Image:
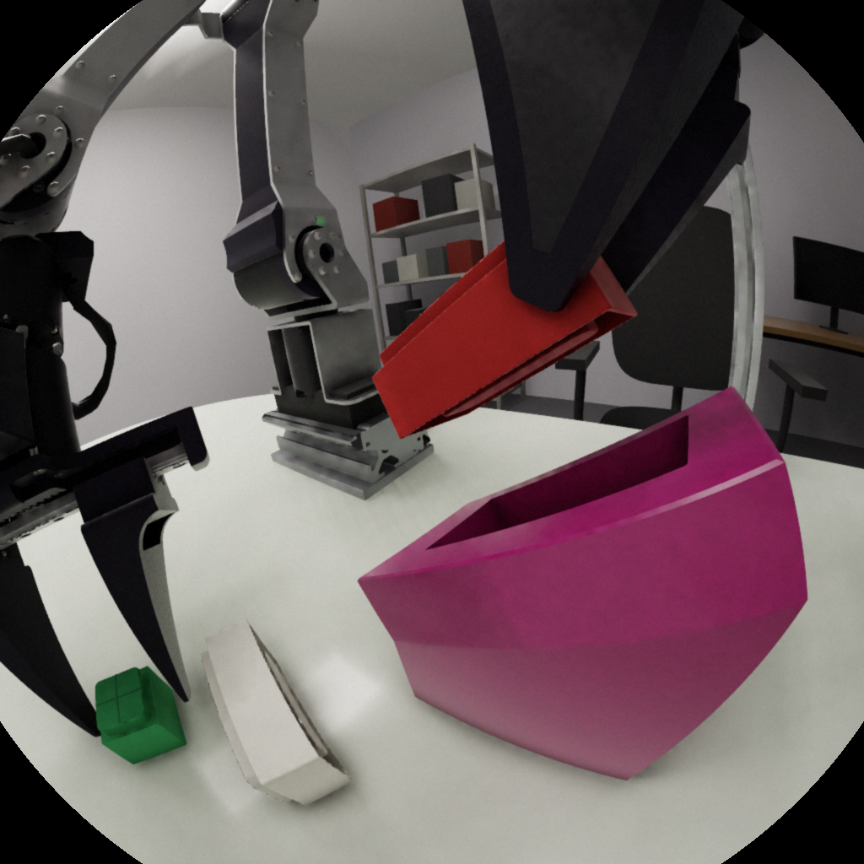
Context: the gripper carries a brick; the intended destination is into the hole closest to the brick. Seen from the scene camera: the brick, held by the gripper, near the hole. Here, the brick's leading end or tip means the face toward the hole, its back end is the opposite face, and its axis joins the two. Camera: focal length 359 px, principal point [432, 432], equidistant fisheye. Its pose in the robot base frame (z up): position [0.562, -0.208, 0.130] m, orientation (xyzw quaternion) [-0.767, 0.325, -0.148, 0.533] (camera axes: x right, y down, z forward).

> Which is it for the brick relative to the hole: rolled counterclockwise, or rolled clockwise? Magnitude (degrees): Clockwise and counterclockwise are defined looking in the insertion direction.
Clockwise, 1.1°
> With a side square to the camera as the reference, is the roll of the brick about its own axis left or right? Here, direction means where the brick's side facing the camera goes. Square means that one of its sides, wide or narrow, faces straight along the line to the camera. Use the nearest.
Left
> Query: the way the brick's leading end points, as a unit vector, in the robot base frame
[-0.03, -0.54, -0.84]
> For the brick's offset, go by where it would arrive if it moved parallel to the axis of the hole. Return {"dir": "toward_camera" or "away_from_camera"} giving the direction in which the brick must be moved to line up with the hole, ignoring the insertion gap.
{"dir": "toward_camera"}
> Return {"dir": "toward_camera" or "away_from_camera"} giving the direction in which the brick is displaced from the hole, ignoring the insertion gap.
{"dir": "away_from_camera"}
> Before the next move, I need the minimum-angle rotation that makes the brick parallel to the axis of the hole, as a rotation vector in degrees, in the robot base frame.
[-1, -1, 1]
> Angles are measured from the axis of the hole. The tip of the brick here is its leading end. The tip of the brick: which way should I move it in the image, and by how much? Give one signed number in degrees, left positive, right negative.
-1.9°
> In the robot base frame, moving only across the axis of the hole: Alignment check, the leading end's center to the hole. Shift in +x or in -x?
-x
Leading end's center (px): [517, 377]
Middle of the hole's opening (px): [556, 489]
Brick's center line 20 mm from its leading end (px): [479, 309]
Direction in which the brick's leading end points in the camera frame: [0.43, 0.90, -0.08]
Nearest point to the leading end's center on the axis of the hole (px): [501, 383]
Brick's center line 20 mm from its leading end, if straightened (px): [477, 310]
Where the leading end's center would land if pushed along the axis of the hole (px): [569, 476]
